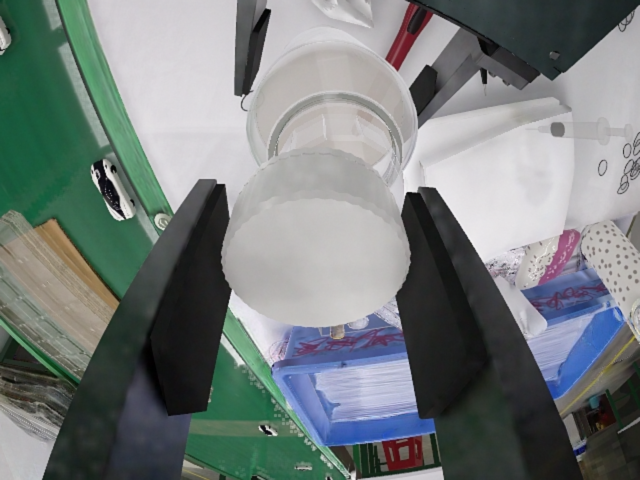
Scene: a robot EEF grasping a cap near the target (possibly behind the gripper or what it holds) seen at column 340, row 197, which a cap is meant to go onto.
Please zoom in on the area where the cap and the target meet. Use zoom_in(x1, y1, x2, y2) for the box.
zoom_in(150, 20, 490, 360)
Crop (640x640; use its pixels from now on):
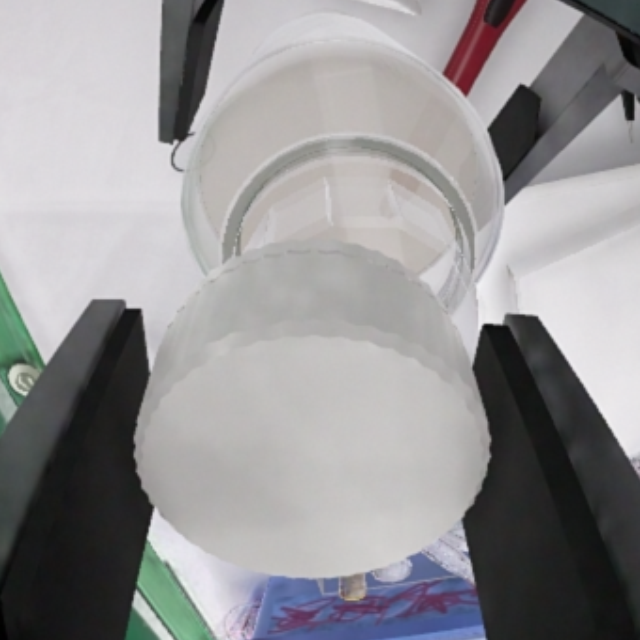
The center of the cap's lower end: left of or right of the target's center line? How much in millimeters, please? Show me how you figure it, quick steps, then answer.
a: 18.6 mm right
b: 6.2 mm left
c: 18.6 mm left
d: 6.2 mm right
Leading end at [312, 375], target at [358, 334]
Gap along the axis ≈ 2.6 mm
Pushed straight on, it lands at [312, 363]
Its miss has a component of 48.5 px left
Scale that way ≈ 7.77 px/mm
Offset = 48.5 / 7.77 = 6.2 mm
So: b
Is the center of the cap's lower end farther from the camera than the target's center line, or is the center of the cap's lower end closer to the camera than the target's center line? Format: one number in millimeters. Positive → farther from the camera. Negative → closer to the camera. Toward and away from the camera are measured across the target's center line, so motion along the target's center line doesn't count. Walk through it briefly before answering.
Leading end at [312, 375], target at [358, 334]
Gap along the axis ≈ 2.6 mm
Pushed straight on, it lands at [312, 363]
Its miss has a component of 26.4 px farther from the camera
Scale that way ≈ 6.45 px/mm
Offset = 26.4 / 6.45 = 4.1 mm
So: 4.1
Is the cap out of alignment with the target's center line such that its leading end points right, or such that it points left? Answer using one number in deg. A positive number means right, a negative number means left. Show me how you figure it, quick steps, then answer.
Leading end at [312, 375]
10 mm back along its center line: [312, 427]
If it were straight, that would be at [312, 426]
The difference has a component of 0.2 px left
At about 8.69 px/mm, that's 0.2 / 8.69 = 0.0 mm
Its tail end leans asin(0.0 / 10) = 0° that way
So: 0
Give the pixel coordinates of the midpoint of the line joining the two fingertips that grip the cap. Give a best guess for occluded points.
[312, 393]
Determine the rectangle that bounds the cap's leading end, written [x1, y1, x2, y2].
[164, 236, 460, 479]
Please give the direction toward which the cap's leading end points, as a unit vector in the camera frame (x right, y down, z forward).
[-0.01, -0.65, 0.76]
